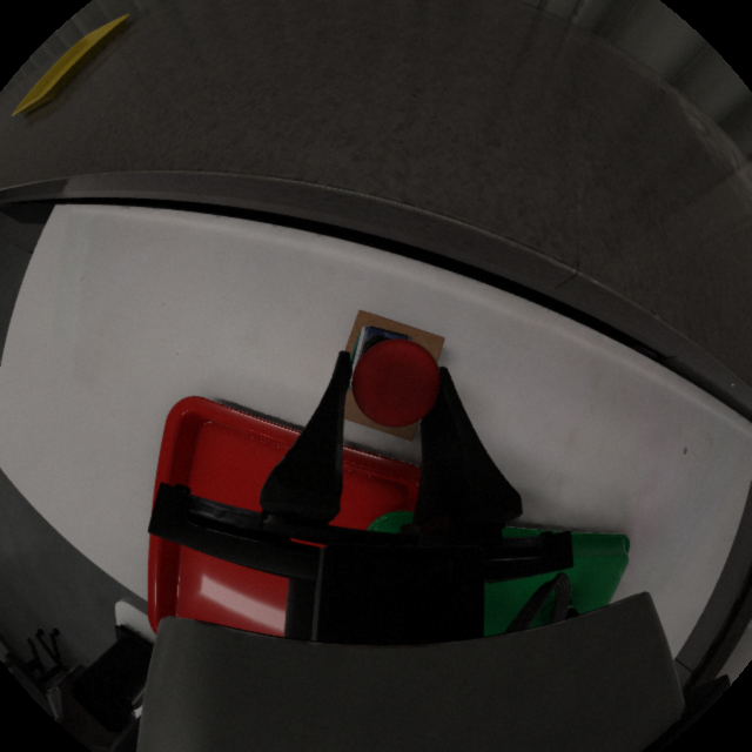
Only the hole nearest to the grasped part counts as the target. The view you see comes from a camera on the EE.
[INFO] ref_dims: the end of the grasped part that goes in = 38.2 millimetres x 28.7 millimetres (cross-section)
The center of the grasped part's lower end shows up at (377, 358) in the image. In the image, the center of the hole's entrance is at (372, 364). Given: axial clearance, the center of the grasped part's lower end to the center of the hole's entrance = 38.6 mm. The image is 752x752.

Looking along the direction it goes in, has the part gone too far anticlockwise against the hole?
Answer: Yes
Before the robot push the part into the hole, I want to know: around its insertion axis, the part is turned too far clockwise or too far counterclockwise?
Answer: Too far counterclockwise
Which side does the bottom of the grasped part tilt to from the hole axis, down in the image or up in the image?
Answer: up
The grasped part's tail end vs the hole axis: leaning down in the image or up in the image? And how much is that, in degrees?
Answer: down, 17°
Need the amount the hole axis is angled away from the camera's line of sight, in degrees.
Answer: 7°
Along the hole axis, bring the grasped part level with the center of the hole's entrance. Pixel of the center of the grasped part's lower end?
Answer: (377, 365)
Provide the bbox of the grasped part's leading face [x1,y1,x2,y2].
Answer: [349, 327, 405, 387]
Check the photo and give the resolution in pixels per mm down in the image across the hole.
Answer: 1.3
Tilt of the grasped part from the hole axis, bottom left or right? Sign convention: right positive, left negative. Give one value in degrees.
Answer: -7
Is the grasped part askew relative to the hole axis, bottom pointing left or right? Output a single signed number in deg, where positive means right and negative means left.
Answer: -7
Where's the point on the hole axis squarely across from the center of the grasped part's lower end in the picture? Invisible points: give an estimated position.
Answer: (371, 357)
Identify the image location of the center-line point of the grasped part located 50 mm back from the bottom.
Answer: (390, 374)
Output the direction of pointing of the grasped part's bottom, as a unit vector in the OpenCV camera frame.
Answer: [-0.12, -0.21, 0.97]
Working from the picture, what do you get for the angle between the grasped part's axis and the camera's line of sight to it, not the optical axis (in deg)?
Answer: 12°
